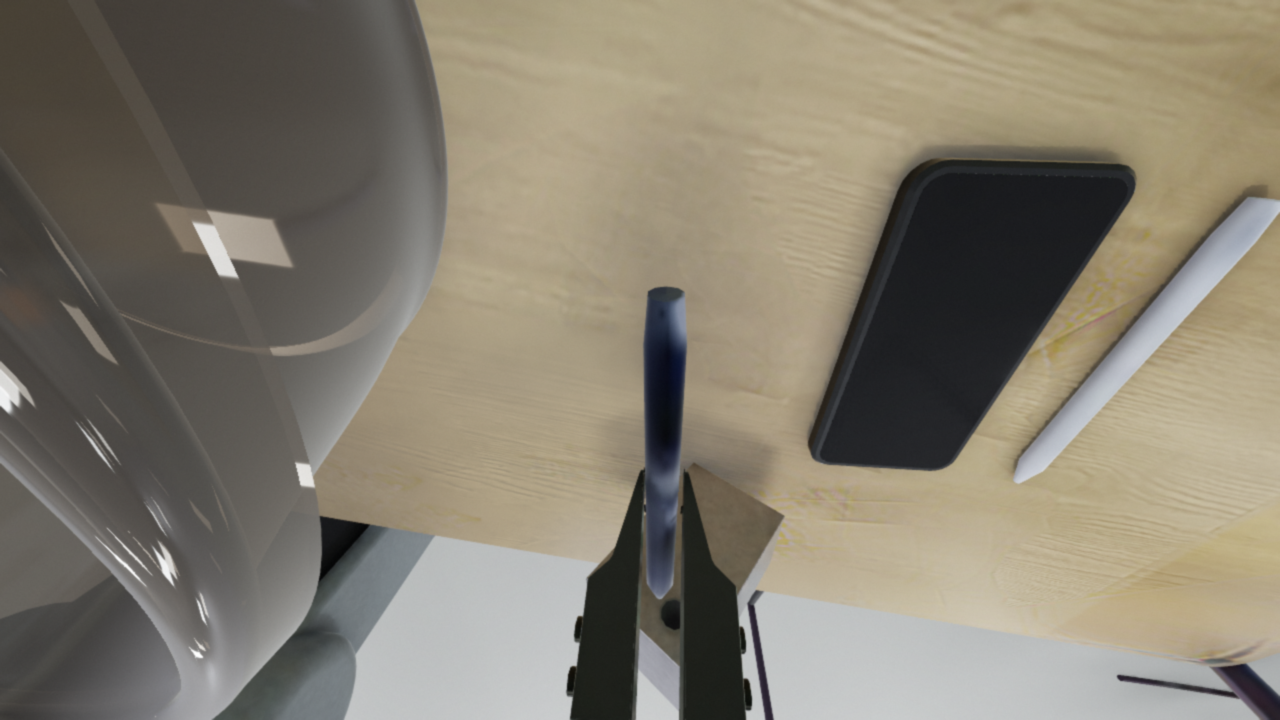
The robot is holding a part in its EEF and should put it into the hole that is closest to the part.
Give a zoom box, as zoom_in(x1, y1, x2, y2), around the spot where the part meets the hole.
zoom_in(590, 520, 740, 670)
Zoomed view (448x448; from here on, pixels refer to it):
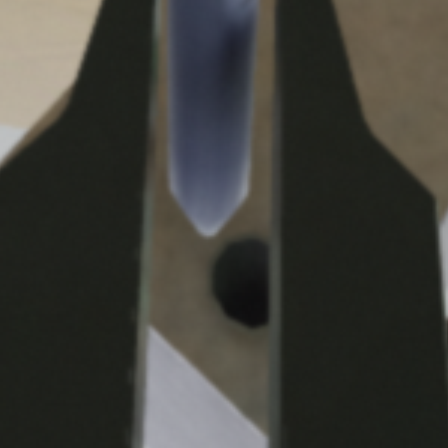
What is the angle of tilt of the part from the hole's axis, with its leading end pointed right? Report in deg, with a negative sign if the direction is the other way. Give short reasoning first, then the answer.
Leading end at (207, 223)
50 mm back along its center line: (212, 11)
If it were straight, that would be at (212, 16)
The difference has a component of 0.2 px left
At about 8.47 px/mm, that's 0.2 / 8.47 = 0.0 mm
Its back end leans asin(0.0 / 50) = 0° that way
Answer: 0
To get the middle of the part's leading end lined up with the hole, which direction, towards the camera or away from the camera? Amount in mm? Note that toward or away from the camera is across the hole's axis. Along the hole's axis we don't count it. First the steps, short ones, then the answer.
Leading end at (207, 223), hole at (252, 281)
Gap along the axis ≈ 21.8 mm
Pushed straight in, it lands at (206, 293)
Its miss has a component of 17.4 px towards the camera
Scale that way ≈ 7.21 px/mm
Offset = 17.4 / 7.21 = 2.4 mm
Answer: away, 2.4 mm
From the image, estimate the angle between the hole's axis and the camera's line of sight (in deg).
23°
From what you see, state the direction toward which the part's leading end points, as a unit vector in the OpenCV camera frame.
[0.02, 0.84, 0.55]
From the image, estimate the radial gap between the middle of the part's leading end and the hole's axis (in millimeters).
7.4 mm
